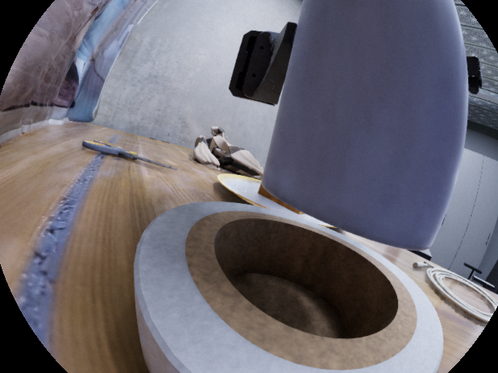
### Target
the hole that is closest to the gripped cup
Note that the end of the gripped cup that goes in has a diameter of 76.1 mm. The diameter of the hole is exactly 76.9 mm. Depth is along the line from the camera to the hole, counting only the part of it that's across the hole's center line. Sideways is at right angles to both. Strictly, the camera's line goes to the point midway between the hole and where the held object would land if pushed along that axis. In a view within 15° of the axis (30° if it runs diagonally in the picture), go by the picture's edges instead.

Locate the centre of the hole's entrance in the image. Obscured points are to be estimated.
[313, 260]

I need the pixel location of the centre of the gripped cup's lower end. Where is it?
[347, 211]

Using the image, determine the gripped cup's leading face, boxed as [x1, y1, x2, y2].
[260, 182, 429, 252]

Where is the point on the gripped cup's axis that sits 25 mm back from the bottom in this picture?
[366, 150]

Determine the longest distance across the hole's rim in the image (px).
196

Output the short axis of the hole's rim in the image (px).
96

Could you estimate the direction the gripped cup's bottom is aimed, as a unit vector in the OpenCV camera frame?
[-0.29, 0.95, 0.12]

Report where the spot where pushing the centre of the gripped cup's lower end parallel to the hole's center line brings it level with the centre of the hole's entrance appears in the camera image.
[325, 259]

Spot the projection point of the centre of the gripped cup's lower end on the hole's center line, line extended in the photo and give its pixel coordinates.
[336, 209]

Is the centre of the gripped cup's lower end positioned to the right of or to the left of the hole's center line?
right

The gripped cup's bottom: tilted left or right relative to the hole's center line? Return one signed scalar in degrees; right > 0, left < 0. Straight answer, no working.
1

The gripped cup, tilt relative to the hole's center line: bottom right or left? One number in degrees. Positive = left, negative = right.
-1

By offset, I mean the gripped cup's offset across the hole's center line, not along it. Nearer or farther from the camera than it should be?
farther

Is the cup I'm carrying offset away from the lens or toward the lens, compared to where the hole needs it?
It's offset away from the lens.
